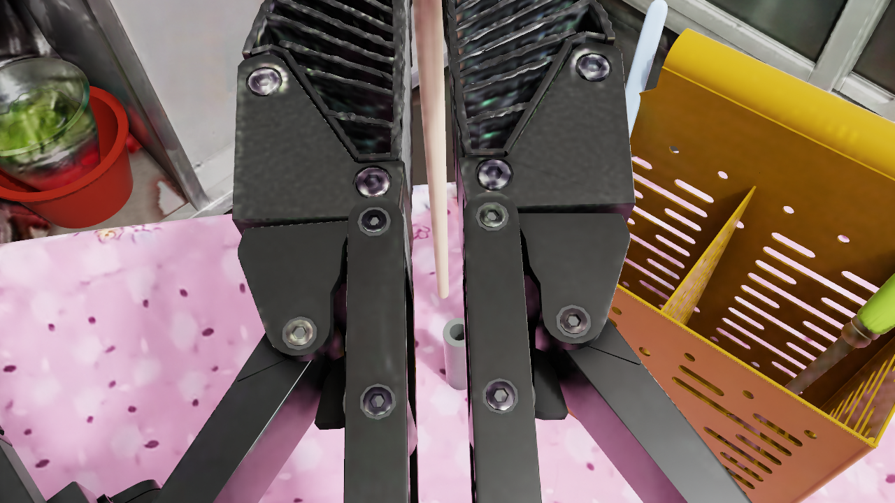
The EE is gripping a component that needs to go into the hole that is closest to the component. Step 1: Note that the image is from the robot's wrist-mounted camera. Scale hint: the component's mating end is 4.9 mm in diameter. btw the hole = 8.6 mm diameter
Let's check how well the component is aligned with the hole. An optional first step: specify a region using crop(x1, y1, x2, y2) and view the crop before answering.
crop(380, 230, 520, 370)
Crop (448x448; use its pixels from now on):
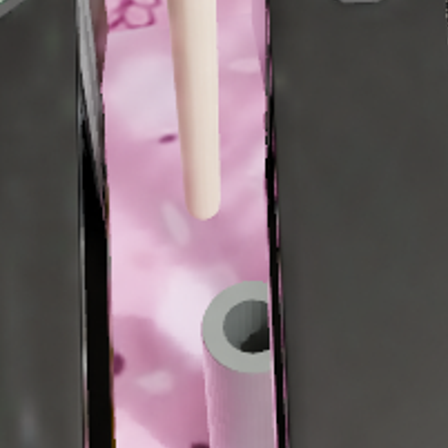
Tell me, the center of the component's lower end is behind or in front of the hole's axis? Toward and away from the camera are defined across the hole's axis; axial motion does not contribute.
In front
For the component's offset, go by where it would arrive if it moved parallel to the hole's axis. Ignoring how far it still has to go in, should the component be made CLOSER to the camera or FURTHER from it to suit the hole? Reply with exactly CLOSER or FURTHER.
FURTHER
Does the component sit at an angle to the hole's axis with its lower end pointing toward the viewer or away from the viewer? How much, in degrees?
6.2° away
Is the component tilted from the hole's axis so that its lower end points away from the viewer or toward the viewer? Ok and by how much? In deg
6.2° away
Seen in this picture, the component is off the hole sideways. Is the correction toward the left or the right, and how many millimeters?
Toward the right, 6 mm
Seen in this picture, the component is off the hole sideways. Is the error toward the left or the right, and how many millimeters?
Toward the left, 6 mm
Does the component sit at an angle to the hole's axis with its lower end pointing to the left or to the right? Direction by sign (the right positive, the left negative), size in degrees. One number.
-0.5
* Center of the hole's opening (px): [253, 326]
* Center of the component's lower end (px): [202, 207]
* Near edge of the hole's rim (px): [254, 353]
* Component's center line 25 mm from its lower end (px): [198, 124]
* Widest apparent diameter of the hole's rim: 60 px
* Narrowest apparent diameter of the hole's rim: 54 px
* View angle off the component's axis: 23.7°
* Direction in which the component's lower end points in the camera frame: [0.02, 0.45, 0.89]
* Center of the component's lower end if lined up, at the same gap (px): [247, 191]
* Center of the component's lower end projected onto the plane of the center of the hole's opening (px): [212, 341]
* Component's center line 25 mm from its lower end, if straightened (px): [195, 104]
